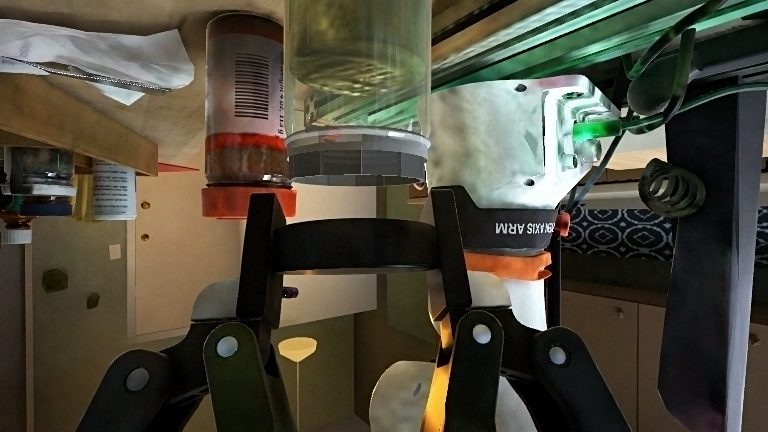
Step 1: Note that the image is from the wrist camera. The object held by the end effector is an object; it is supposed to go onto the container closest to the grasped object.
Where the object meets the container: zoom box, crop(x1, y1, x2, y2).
crop(170, 70, 480, 380)
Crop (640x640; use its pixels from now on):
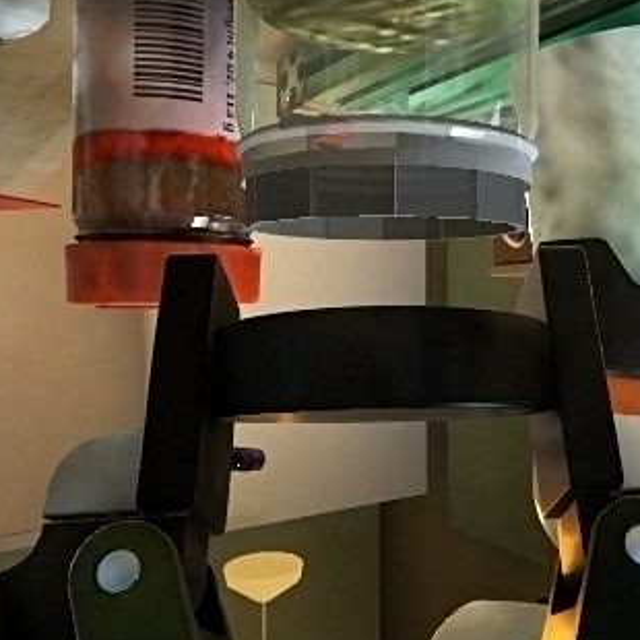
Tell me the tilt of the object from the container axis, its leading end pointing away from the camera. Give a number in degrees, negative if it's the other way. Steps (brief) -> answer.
If it were straight, the object would be seen about 93° from end-on
It's seen about 82° from end-on
Its back end leans 93 - 82 = 11° closer to the camera, so its leading end points farther from the camera
Answer: 11
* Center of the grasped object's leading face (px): (384, 334)
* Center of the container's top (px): (387, 230)
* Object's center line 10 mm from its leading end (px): (385, 400)
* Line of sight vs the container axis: 85°
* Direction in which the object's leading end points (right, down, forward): [-0.03, -0.98, 0.18]
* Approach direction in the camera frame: [0.00, -1.00, -0.01]
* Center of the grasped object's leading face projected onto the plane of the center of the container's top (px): (384, 227)
